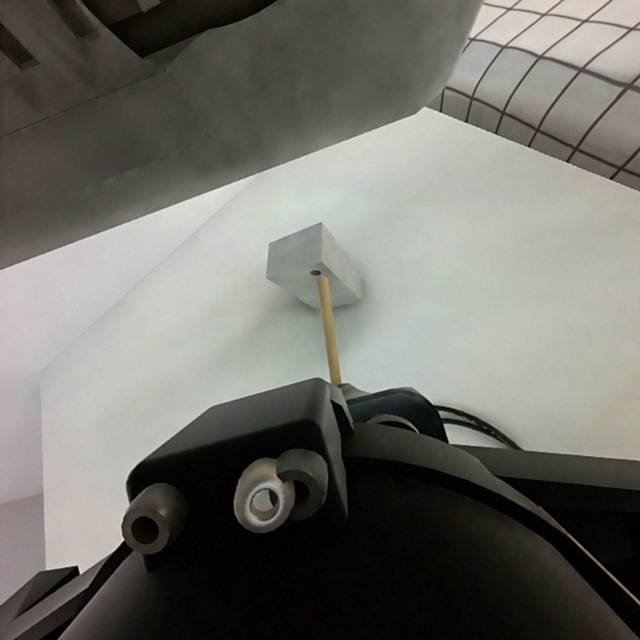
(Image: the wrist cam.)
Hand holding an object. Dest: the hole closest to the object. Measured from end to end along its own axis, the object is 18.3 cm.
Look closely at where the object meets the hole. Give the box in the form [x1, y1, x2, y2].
[280, 230, 380, 330]
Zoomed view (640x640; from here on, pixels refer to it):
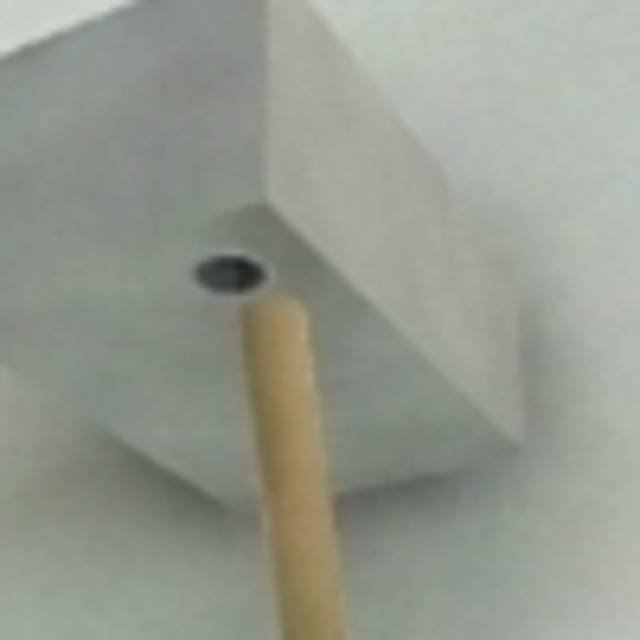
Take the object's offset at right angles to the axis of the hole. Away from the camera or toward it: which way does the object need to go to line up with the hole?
away
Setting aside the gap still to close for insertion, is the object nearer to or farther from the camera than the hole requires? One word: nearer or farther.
nearer
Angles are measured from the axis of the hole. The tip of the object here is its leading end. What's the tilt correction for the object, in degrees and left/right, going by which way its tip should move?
7° right
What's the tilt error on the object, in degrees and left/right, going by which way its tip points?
7° left
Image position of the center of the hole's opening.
(230, 274)
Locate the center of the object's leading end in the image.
(269, 313)
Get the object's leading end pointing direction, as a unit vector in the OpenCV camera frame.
[-0.12, -0.93, 0.34]
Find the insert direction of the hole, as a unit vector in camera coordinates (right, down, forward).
[0.00, -0.95, 0.32]
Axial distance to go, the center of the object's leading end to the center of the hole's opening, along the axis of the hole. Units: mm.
6.9 mm
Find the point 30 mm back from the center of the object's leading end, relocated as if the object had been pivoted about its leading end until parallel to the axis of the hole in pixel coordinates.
(269, 604)
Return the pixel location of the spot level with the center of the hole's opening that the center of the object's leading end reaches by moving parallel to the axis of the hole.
(269, 252)
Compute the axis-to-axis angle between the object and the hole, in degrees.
7 deg
